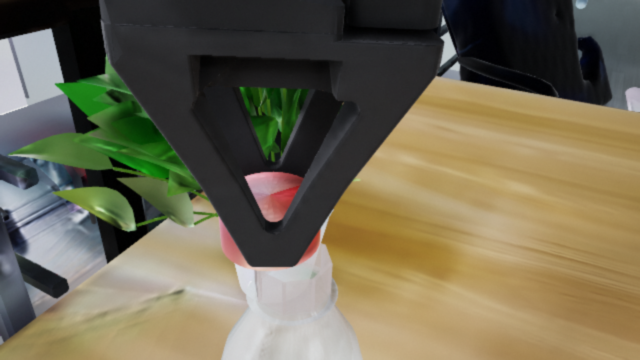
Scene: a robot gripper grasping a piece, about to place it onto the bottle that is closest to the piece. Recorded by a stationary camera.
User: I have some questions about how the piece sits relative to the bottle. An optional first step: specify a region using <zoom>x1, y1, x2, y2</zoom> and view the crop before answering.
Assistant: <zoom>150, 150, 360, 360</zoom>
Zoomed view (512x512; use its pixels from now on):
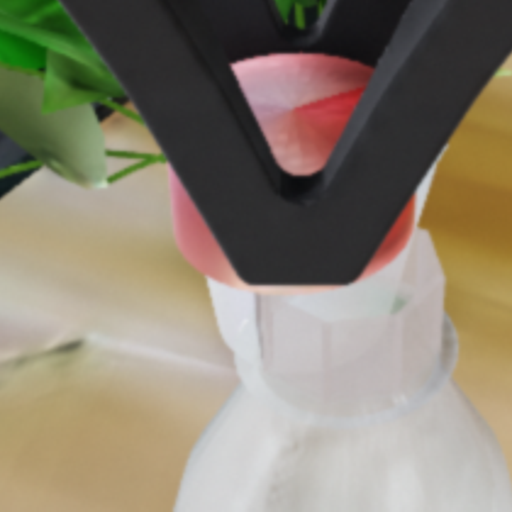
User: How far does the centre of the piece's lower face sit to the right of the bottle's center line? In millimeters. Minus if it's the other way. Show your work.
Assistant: Bottom at (295, 216), bottle at (347, 263)
Gap along the axis ≈ 8.1 mm
Pushed straight on, it lands at (296, 263)
Its miss has a component of 51.3 px left
Scale that way ≈ 7.23 px/mm
Offset = 51.3 / 7.23 = 7.1 mm
=> -7.1
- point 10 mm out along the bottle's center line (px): (348, 204)
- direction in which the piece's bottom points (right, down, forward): [-0.03, 0.86, 0.51]
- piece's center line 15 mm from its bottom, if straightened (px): (294, 123)
